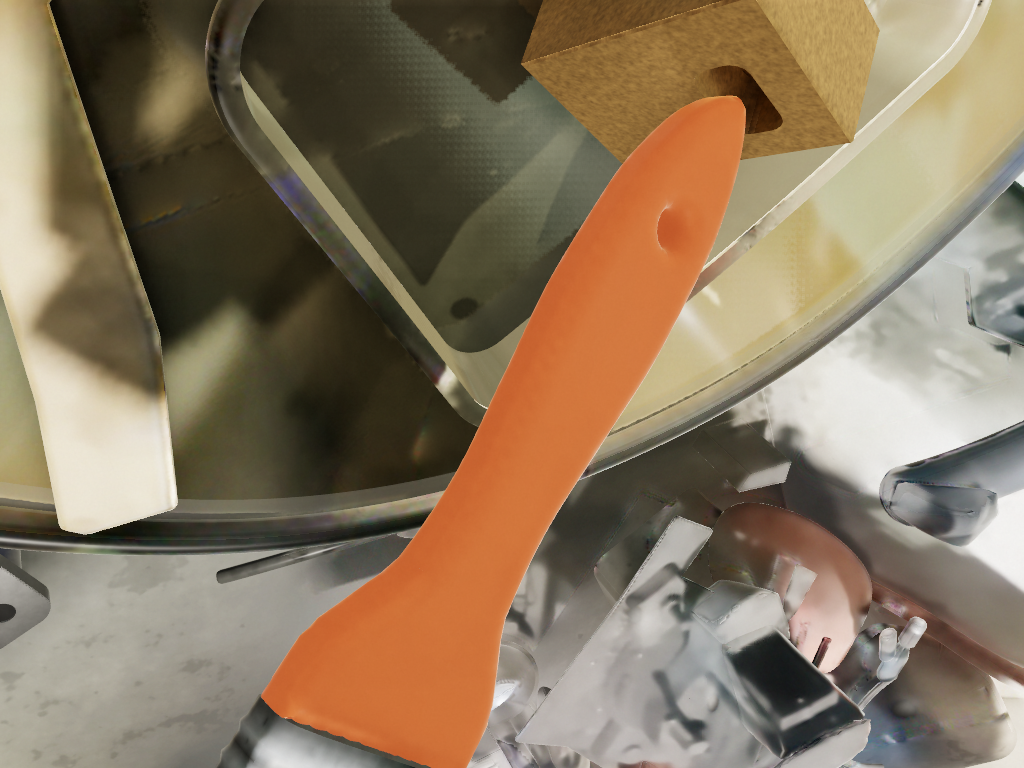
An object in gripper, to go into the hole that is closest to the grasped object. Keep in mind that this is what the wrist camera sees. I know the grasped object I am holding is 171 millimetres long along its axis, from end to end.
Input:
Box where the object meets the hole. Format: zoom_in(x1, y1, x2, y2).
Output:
zoom_in(484, 0, 1024, 540)
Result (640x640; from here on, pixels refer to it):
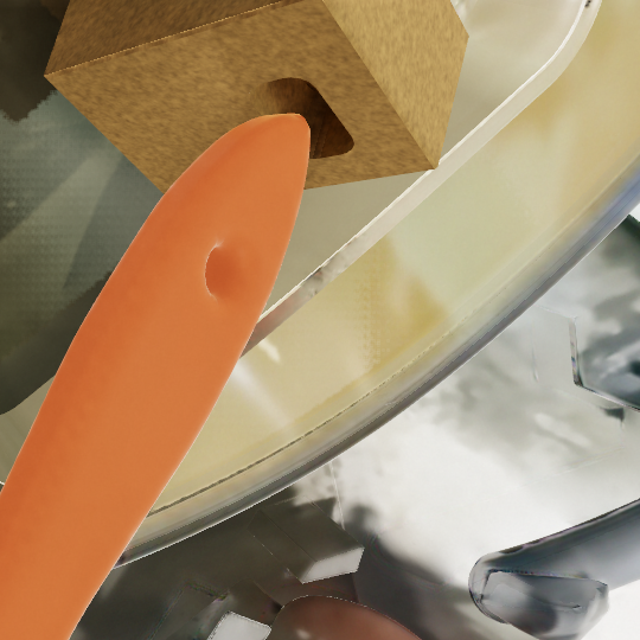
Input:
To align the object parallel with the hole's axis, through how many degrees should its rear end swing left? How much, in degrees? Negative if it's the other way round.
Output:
-12
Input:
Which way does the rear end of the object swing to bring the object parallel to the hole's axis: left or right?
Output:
Right
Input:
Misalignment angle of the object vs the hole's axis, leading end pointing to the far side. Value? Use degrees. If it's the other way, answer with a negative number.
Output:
+2
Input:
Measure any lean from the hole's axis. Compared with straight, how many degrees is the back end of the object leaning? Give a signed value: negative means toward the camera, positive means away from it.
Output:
-2°
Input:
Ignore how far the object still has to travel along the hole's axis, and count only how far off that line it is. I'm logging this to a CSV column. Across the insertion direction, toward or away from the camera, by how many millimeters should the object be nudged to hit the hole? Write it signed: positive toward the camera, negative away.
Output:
-3.1
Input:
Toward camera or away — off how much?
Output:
3.1 mm toward the camera.
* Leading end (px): [289, 120]
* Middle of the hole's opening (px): [302, 120]
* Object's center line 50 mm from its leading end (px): [119, 421]
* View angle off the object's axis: 54 degrees
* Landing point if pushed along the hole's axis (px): [293, 104]
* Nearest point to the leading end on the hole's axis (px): [297, 136]
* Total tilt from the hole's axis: 12 degrees
